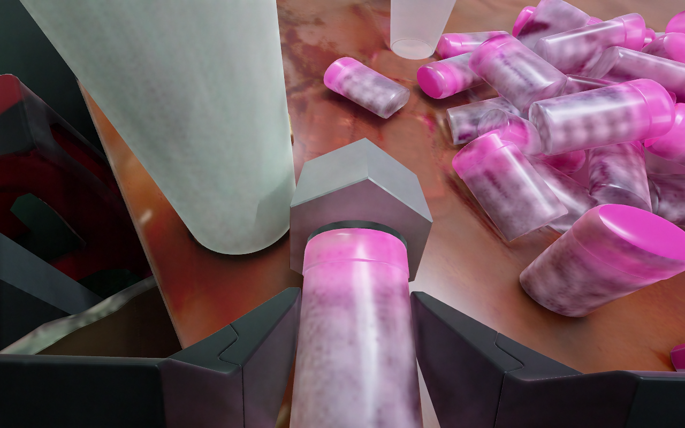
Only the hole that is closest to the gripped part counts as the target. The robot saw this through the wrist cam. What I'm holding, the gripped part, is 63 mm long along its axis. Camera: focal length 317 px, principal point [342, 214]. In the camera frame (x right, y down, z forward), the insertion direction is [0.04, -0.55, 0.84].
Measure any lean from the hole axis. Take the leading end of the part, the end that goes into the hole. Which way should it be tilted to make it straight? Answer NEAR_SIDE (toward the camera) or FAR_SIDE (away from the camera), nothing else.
FAR_SIDE
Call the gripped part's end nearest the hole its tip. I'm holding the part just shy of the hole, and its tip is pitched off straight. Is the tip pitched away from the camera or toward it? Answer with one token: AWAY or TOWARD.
TOWARD
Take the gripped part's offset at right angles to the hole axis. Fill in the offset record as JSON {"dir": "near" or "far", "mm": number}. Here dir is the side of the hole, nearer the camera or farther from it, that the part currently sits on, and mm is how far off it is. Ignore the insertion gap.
{"dir": "near", "mm": 7}
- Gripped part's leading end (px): [355, 240]
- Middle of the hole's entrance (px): [356, 246]
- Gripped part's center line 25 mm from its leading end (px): [356, 304]
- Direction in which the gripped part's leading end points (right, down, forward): [0.02, -0.80, 0.59]
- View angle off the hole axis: 39°
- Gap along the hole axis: 0.005 m
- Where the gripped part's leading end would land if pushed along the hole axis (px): [355, 232]
